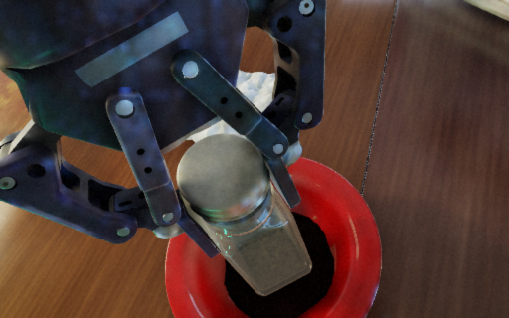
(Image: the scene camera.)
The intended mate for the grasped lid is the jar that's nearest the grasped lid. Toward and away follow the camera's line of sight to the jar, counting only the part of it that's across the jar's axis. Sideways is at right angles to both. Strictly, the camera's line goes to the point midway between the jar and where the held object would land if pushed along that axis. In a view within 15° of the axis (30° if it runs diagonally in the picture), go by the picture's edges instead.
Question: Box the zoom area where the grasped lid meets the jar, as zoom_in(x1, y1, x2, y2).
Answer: zoom_in(160, 90, 330, 260)
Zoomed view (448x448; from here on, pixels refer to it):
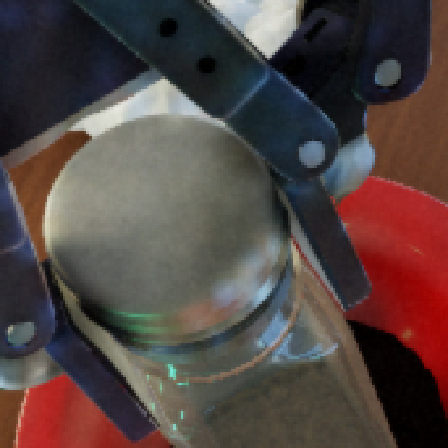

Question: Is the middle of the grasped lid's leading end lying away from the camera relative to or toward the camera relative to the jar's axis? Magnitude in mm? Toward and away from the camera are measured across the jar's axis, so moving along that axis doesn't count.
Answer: away, 4 mm

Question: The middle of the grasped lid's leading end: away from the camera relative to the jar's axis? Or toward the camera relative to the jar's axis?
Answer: away

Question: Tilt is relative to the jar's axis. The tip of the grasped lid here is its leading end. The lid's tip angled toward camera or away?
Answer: away

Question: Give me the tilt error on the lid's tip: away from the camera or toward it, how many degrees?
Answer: Away from the camera, 4°

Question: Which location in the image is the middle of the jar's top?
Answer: (181, 255)

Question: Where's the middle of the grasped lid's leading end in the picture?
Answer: (172, 237)

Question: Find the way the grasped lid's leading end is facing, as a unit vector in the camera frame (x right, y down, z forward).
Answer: [0.24, 0.50, 0.83]

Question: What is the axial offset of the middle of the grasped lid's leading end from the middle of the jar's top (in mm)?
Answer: 2 mm

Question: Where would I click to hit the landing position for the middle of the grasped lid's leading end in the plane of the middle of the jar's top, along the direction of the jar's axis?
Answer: (175, 241)

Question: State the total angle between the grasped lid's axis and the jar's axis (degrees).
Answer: 4°
